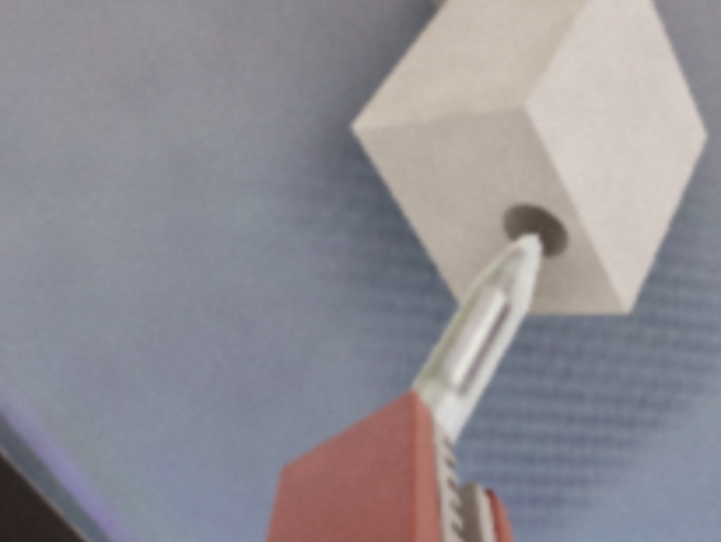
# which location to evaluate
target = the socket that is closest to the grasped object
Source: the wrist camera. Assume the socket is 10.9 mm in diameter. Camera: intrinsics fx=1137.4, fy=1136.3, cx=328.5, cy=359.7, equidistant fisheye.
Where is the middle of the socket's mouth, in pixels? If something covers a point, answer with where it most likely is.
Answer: x=535, y=231
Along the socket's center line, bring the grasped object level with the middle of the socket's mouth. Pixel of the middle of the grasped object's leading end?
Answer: x=548, y=211
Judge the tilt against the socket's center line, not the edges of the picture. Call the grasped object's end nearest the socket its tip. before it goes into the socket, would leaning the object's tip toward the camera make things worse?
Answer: no
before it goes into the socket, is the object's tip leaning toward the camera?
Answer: no
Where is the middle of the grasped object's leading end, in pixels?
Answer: x=534, y=236
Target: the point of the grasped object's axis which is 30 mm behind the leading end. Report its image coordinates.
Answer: x=454, y=376
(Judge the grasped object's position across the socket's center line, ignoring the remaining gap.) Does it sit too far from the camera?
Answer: No.
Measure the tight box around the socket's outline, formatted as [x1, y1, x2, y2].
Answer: [502, 203, 568, 257]
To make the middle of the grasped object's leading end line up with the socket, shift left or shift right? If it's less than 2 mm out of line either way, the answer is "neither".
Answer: neither
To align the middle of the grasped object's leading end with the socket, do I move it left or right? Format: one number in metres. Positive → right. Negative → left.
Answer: -0.0003
